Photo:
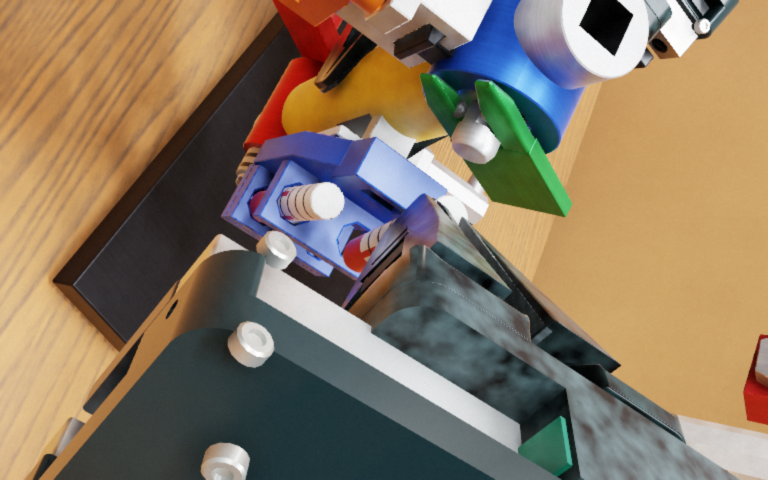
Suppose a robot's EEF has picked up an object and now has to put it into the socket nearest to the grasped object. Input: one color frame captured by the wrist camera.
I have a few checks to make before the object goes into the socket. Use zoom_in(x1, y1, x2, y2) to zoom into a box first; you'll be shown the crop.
zoom_in(280, 220, 410, 350)
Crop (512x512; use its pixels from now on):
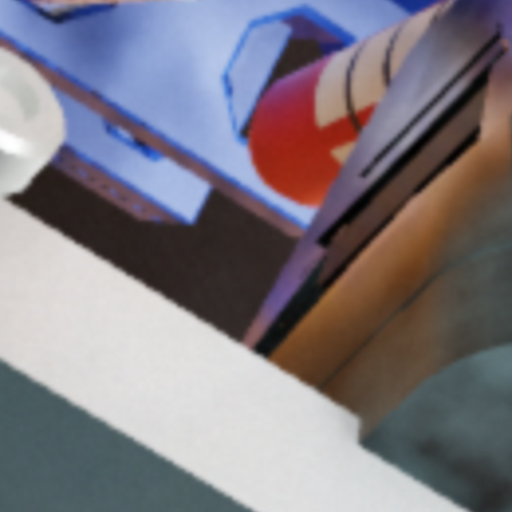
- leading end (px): (293,149)
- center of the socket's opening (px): (295,88)
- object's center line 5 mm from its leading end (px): (327,134)
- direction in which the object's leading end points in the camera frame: [-0.48, 0.22, 0.85]
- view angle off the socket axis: 27 deg
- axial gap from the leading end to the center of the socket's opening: 9.0 mm
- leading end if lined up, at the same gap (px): (357,88)
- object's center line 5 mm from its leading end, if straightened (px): (328,150)
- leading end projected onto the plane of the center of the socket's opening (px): (232,146)
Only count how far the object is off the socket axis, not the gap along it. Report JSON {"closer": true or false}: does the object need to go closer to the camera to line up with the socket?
{"closer": false}
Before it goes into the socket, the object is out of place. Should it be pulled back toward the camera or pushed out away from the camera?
Pushed out
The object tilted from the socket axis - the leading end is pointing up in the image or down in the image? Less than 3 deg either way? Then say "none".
down
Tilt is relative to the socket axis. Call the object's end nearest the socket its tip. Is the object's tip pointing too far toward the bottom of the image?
Yes
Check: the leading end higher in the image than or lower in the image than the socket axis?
lower
